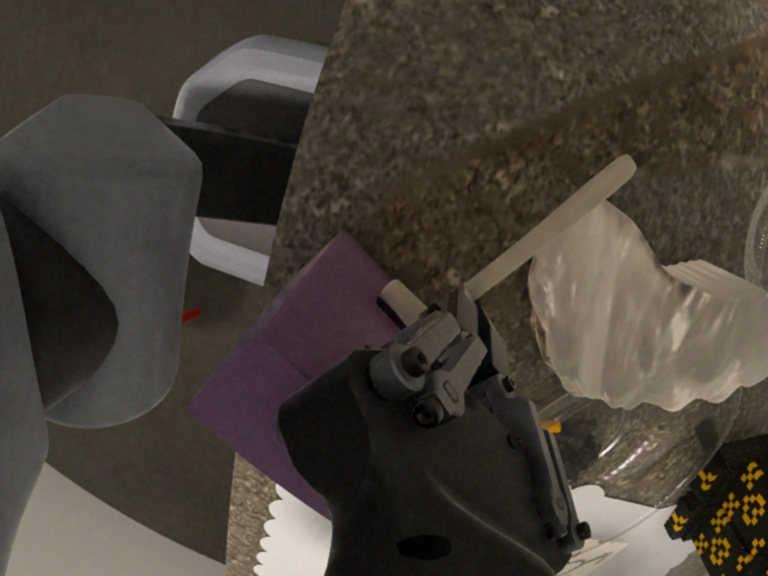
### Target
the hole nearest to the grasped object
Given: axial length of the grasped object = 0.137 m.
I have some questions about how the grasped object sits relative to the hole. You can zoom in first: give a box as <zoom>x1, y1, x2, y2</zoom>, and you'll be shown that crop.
<zoom>240, 60, 660, 480</zoom>
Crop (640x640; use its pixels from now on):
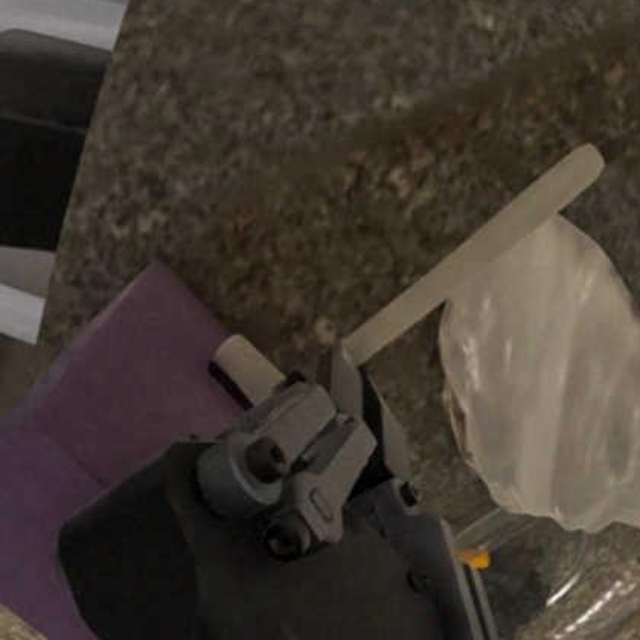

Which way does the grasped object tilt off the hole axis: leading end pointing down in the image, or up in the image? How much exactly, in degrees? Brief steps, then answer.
Leading end at [266, 417]
50 mm back along its center line: [391, 323]
If it were straight, that would be at [389, 320]
The difference has a component of 2.8 px down in the image
At about 3.27 px/mm, that's 2.8 / 3.27 = 0.9 mm
Its back end leans asin(0.9 / 50) = 1° that way, so its leading end points up in the image
So: 1° up

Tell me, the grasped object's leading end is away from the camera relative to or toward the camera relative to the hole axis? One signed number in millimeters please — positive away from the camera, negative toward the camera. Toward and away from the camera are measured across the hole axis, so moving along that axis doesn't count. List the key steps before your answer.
Leading end at [266, 417], hole at [263, 420]
Gap along the axis ≈ 4.9 mm
Pushed straight in, it lands at [254, 426]
Its miss has a component of 10.4 px toward the camera
Scale that way ≈ 0.97 px/mm
Offset = 10.4 / 0.97 = 10.7 mm
So: -10.7

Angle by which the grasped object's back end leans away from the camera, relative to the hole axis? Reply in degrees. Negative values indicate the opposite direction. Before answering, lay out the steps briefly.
If it were straight, the grasped object would be seen about 72° from end-on
It's seen about 72° from end-on
Its back end leans 72 - 72 = 0°
So: 0
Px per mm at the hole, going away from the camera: 0.9
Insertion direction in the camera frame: [-0.73, 0.61, 0.30]
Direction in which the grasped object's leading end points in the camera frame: [-0.74, 0.60, 0.29]
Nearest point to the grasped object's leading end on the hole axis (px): [274, 411]
